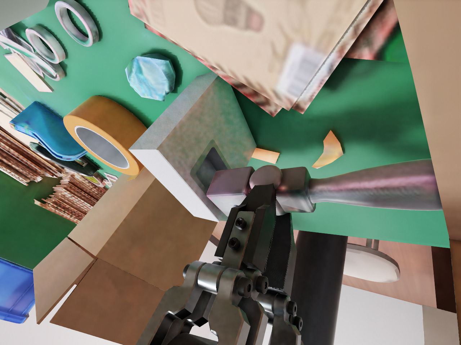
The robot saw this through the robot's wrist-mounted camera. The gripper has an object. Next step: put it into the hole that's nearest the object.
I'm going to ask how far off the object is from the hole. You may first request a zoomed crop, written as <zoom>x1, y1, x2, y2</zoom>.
<zoom>160, 80, 400, 320</zoom>
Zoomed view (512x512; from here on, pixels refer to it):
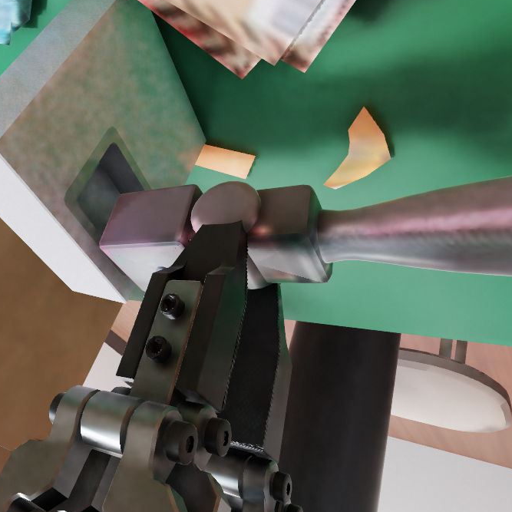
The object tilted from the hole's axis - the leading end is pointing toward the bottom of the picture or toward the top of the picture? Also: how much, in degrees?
down, 9°
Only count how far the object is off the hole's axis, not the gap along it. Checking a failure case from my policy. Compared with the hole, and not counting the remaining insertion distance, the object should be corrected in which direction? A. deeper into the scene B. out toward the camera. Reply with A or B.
B
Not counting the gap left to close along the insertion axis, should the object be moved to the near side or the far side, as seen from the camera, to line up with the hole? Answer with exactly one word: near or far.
near
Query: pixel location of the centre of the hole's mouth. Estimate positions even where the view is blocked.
[119, 203]
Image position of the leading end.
[130, 244]
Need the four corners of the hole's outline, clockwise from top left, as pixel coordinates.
[113, 139], [154, 206], [124, 264], [74, 200]
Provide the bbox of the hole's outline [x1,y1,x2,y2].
[74, 139, 154, 264]
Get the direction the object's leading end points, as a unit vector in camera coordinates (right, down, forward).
[-0.83, 0.10, 0.55]
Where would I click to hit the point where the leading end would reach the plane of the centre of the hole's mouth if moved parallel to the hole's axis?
[118, 242]
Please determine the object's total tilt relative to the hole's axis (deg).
9°
